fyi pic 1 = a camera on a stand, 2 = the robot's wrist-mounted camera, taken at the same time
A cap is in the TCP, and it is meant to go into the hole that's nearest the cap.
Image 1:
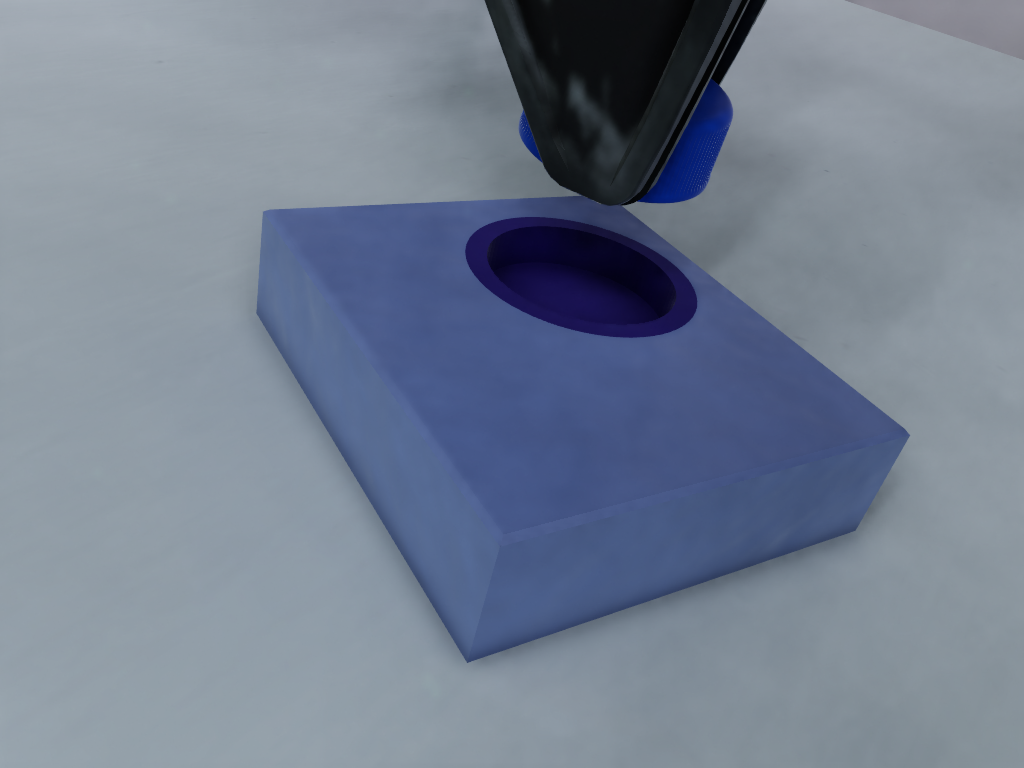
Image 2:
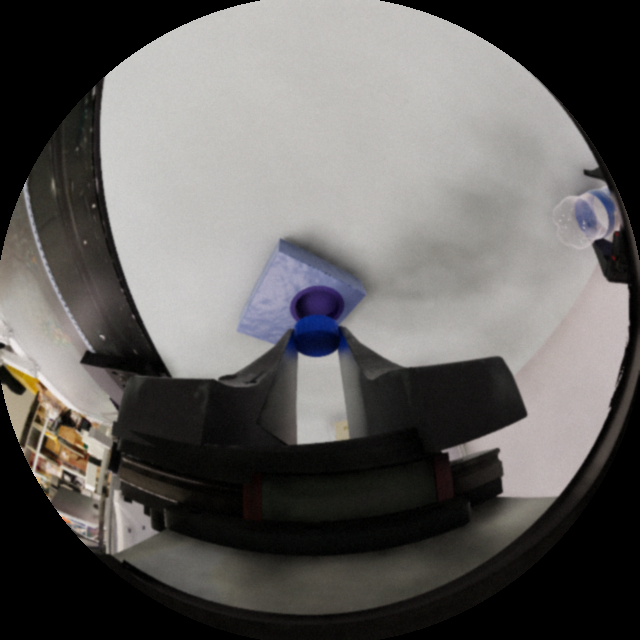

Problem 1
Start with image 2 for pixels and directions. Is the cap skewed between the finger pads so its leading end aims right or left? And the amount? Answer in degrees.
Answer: 0 degrees
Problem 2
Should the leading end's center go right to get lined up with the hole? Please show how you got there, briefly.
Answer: Leading end at (316,330), hole at (317,308)
Gap along the axis ≈ 22.6 mm
Pushed straight in, it lands at (313,308)
Its miss has a component of 3.7 px left
Scale that way ≈ 1.34 px/mm
Offset = 3.7 / 1.34 = 2.8 mm
=> Yes
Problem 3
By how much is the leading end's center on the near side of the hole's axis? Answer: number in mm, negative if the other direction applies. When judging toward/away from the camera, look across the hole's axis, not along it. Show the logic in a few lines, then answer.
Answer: Image 2: leading end at (316,330), hole at (317,308)
Image 1: leading end at (613,151), hole at (582,271)
Let g be the gap along the axis, d the offset away from image 2's camera, and s the offset to the right in image 2
s ≈ -2.7 mm
In image 2 it looks 14.7 mm out along the axis: 0.65 g + 0.76 d + 0.01 s = 14.7
In image 1 it looks 19.2 mm out along the axis: 0.9 g - 0.08 d + 0.43 s = 19.2
Solving: g = 22.6 mm, d = 0.0 mm
=> 0.0
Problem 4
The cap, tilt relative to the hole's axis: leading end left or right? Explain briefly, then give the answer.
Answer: Leading end at (316,330)
10 mm back along its center line: (316,342)
If it were straight, that would be at (317,341)
The difference has a component of 1.1 px left
At about 1.56 px/mm, that's 1.1 / 1.56 = 0.7 mm
Its tail end leans asin(0.7 / 10) = 4° that way, so its leading end points right
=> Right
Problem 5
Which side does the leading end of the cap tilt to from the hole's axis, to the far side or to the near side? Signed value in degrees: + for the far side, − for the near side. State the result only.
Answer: -4
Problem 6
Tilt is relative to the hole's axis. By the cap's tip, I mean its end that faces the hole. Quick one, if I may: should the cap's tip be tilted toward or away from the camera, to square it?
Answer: Away
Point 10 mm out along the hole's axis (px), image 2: (318,317)
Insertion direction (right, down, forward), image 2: [-0.10, -0.68, 0.73]
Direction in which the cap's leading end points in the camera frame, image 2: [-0.04, -0.73, 0.68]
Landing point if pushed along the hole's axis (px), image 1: (577,277)
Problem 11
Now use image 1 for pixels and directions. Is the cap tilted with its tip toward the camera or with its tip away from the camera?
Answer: It's tilted 5° with its tip away from the camera.
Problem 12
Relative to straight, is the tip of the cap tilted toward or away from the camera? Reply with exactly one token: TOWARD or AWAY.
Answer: AWAY
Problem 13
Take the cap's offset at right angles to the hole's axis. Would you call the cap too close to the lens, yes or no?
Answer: Yes
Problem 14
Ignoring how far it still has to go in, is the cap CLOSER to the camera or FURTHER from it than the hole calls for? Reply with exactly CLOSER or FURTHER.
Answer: CLOSER
